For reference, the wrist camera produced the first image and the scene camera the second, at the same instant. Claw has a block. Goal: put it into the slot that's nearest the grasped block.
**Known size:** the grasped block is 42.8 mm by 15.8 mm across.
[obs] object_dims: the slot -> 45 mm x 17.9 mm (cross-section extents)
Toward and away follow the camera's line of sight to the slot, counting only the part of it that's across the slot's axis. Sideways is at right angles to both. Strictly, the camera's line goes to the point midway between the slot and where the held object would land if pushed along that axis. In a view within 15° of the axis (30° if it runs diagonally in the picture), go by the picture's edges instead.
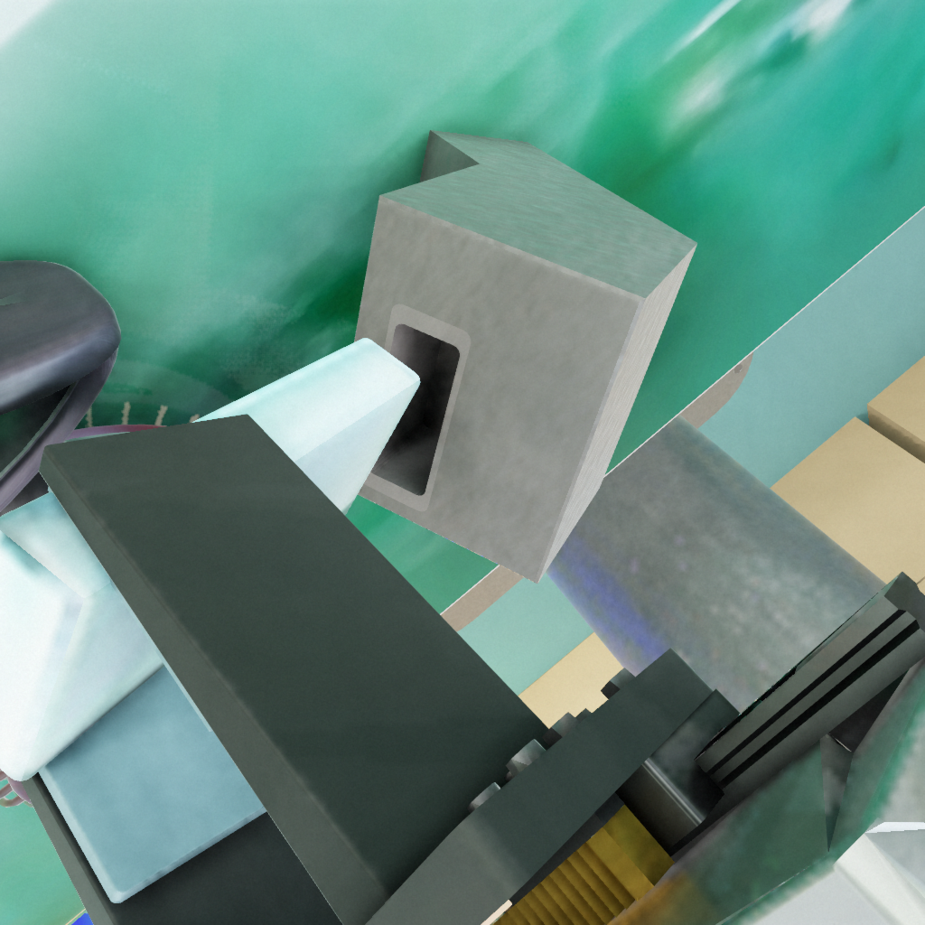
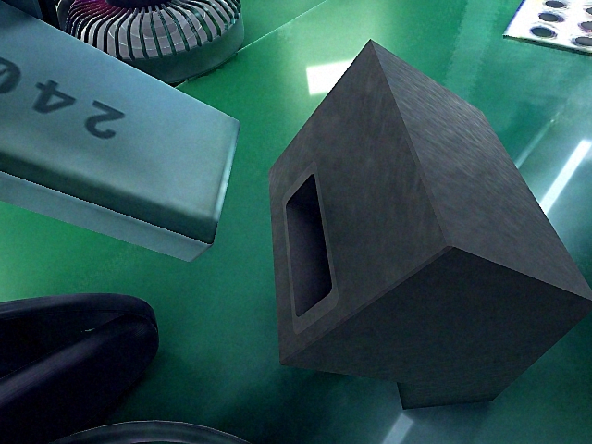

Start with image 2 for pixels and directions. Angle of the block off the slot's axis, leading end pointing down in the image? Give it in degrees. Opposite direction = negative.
3

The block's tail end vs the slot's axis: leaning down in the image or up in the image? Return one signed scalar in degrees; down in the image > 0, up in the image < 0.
-3

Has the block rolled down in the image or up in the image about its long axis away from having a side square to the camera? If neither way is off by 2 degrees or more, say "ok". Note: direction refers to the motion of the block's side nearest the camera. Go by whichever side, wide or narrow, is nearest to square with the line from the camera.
up

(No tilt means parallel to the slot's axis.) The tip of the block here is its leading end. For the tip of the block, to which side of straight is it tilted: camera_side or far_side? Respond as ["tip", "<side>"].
["tip", "camera_side"]

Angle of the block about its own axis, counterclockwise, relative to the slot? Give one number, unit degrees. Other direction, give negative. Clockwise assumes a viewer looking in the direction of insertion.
-14

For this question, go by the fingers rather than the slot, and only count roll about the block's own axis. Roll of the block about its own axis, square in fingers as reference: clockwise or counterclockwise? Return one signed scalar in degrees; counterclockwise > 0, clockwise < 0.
-1

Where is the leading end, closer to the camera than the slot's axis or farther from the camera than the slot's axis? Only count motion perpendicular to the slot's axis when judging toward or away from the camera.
farther

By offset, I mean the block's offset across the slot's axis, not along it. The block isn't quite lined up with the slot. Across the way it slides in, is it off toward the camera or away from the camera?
away

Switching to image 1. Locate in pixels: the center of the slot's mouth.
(410, 413)

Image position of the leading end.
(355, 430)

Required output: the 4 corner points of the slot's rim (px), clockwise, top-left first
(396, 321), (461, 348), (423, 498), (366, 470)

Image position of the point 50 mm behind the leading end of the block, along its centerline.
(206, 531)

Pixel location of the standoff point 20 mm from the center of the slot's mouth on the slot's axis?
(370, 445)

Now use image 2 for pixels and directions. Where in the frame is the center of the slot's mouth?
(305, 240)

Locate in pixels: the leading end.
(219, 190)

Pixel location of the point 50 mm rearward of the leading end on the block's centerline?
(27, 110)

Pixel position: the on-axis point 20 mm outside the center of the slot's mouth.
(247, 222)

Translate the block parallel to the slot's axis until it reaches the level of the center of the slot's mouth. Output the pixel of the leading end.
(302, 219)

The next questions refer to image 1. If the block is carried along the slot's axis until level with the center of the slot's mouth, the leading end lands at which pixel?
(417, 384)
